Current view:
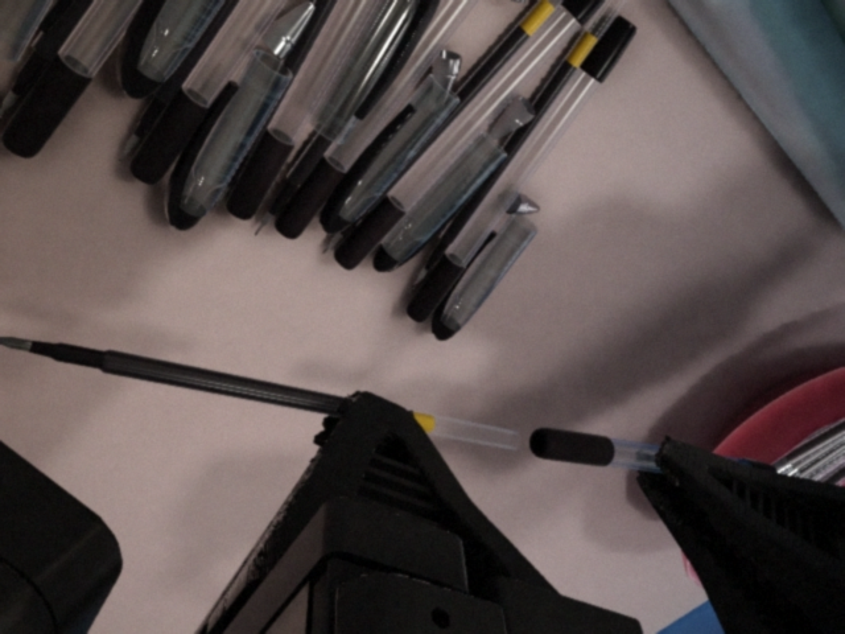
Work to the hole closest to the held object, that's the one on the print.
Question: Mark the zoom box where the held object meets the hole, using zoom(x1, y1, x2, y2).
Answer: zoom(400, 360, 560, 520)
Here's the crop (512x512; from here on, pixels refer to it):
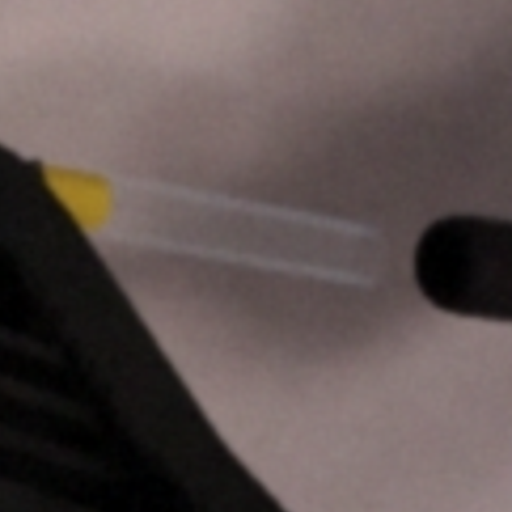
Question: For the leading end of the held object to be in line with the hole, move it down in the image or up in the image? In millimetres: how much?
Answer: 1 mm up
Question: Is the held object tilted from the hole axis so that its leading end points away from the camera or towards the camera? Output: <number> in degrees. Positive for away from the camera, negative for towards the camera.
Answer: +3
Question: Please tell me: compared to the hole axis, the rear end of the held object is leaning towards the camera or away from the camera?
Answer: towards
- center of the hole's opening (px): (444, 261)
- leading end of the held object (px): (368, 256)
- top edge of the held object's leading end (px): (373, 225)
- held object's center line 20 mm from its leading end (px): (197, 223)
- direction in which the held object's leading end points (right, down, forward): [0.81, 0.24, 0.54]
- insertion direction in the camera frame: [0.84, 0.22, 0.50]
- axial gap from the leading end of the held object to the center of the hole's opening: 9 mm
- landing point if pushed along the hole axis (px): (441, 268)
